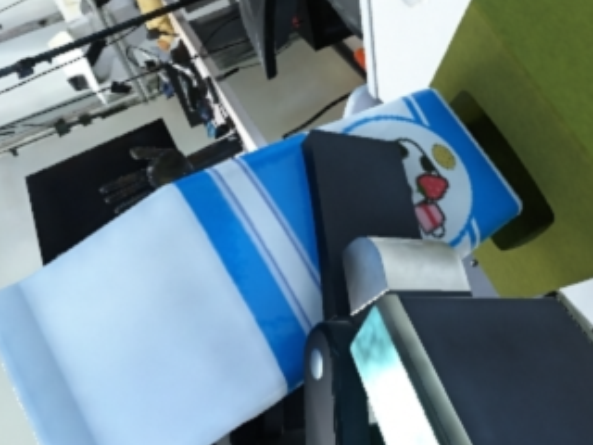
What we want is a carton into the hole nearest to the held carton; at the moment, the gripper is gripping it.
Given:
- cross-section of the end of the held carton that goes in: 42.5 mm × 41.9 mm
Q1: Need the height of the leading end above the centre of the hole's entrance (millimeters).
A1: 12.7 mm
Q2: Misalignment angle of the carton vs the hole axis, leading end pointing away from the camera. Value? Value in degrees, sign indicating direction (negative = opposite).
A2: 25
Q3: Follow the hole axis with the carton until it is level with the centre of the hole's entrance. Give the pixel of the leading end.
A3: (474, 158)
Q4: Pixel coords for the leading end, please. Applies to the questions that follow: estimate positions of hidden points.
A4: (437, 178)
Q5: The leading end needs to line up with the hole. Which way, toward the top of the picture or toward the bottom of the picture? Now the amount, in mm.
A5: Down, 5.6 mm
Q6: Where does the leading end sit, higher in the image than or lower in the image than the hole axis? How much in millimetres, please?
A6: Higher, 5.6 mm
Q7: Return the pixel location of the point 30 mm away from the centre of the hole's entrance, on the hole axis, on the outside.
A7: (395, 224)
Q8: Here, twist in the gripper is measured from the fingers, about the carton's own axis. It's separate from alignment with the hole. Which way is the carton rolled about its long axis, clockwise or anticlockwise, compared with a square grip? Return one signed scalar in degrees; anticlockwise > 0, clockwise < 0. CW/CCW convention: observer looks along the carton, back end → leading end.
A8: -1
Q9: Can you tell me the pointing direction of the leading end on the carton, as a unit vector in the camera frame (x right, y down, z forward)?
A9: [0.69, -0.29, 0.66]
